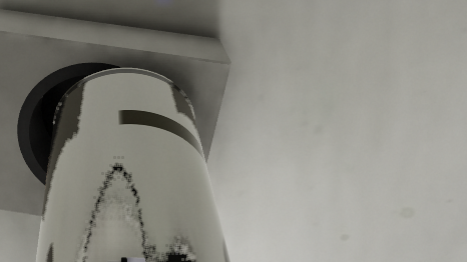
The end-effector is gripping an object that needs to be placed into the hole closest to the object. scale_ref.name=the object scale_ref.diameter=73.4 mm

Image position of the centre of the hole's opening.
x=95, y=138
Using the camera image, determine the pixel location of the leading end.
x=123, y=127
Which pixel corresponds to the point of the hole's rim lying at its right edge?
x=162, y=149
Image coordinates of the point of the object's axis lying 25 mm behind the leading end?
x=125, y=160
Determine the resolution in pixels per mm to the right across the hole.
1.8
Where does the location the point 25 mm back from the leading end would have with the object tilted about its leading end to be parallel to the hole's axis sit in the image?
x=121, y=150
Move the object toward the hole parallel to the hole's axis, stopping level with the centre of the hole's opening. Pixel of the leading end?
x=124, y=118
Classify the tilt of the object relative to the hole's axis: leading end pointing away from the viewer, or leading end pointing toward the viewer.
Toward
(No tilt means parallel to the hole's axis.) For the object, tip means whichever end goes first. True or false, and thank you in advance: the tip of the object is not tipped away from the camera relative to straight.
True
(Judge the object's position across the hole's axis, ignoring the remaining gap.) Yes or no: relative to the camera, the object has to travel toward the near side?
No
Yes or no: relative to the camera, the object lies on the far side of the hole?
No
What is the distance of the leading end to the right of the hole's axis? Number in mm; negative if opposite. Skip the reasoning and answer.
14.0
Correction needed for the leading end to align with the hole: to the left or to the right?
Left
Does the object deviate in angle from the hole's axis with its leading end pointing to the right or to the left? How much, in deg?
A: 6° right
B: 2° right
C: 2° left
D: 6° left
D
